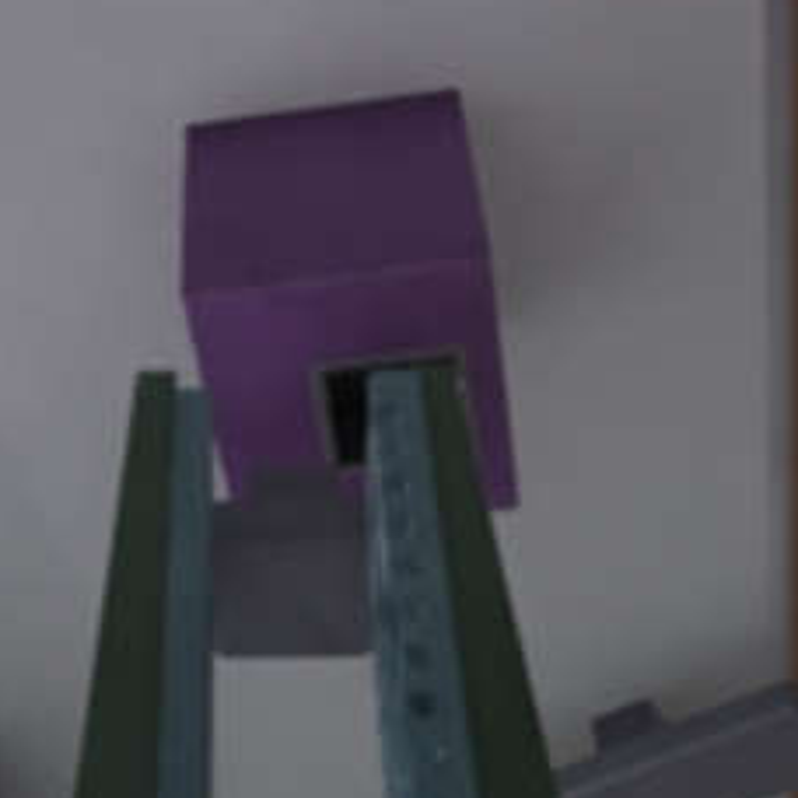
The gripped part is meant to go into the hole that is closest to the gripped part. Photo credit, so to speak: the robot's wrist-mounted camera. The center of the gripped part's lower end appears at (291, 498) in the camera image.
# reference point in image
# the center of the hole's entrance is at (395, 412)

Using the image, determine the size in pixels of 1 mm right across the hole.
10.1
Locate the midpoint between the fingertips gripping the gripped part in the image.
(295, 481)
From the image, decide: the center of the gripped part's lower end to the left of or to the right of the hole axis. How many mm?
10.7 mm left
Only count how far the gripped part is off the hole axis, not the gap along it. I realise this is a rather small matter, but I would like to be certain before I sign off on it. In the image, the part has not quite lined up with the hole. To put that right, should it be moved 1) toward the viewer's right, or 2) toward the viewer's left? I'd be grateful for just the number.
1
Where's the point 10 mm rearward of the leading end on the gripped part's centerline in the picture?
(295, 588)
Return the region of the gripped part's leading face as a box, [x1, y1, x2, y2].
[245, 464, 339, 532]
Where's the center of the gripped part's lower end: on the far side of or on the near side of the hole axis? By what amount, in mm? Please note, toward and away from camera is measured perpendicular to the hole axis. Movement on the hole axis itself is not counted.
1.5 mm to the far side
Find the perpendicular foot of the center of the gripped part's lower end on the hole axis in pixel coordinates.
(402, 479)
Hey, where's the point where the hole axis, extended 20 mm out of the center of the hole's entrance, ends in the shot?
(415, 588)
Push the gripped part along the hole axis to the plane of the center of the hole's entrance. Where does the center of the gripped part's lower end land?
(289, 431)
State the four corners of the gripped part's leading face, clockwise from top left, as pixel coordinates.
(245, 466), (339, 464), (336, 530), (245, 532)
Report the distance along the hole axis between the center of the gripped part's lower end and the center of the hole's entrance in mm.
8.1 mm
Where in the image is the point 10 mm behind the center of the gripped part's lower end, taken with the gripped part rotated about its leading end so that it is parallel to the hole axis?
(295, 590)
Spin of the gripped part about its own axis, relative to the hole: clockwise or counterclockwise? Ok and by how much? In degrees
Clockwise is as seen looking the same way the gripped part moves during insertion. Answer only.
9 degrees clockwise
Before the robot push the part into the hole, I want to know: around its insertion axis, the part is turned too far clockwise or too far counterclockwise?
Too far clockwise
